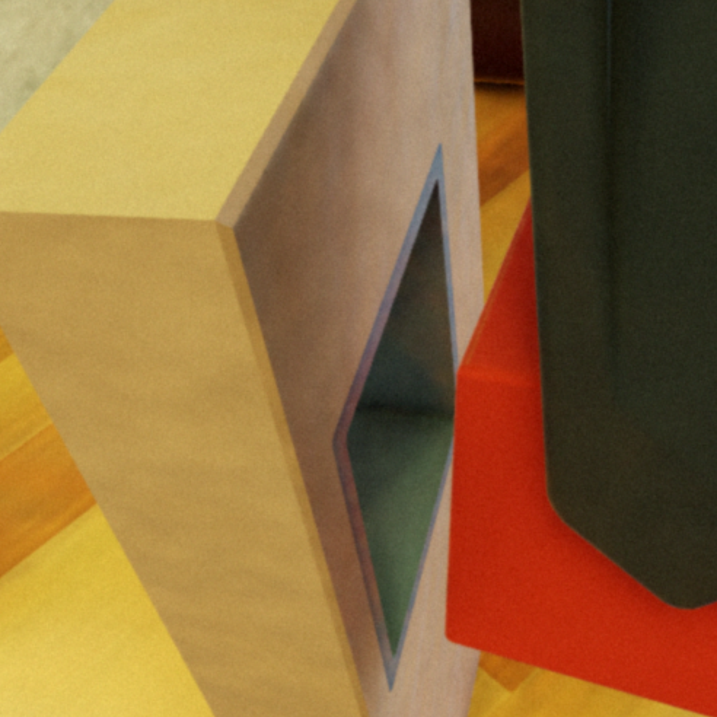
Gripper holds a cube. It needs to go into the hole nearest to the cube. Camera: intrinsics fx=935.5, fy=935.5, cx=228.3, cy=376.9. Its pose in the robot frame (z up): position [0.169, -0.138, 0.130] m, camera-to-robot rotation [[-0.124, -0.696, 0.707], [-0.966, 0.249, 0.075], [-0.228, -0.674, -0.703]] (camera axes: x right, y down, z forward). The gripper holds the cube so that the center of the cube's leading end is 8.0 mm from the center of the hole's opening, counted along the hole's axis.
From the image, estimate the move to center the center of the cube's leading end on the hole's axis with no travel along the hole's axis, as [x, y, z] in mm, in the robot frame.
[2.9, -1.5, -8.1]

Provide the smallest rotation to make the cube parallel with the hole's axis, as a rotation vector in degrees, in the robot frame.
[-3, 2, 3]

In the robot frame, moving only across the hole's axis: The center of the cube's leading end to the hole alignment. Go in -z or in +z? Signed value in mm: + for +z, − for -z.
-8

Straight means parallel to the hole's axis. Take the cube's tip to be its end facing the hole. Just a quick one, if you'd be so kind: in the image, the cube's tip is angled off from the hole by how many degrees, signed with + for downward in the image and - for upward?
-5°

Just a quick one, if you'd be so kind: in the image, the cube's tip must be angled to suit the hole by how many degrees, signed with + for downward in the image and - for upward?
+5°

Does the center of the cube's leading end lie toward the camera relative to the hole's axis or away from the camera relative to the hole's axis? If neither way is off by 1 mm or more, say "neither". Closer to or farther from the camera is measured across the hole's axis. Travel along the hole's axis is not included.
Toward

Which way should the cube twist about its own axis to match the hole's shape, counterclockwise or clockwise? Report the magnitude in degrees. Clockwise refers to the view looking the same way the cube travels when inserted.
Counterclockwise, 8 deg

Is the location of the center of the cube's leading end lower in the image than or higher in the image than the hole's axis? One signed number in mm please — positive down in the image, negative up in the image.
-3

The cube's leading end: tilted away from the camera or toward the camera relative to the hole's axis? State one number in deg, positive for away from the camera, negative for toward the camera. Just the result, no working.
0

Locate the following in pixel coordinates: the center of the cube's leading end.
(489, 407)

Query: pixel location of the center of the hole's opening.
(415, 425)

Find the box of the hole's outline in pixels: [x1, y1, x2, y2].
[345, 175, 457, 662]

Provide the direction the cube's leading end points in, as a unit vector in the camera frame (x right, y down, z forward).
[-0.90, -0.18, 0.39]

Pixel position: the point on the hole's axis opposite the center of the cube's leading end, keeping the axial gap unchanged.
(498, 436)

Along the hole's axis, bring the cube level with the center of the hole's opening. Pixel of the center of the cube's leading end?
(399, 396)

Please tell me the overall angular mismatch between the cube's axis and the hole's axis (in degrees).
5 deg
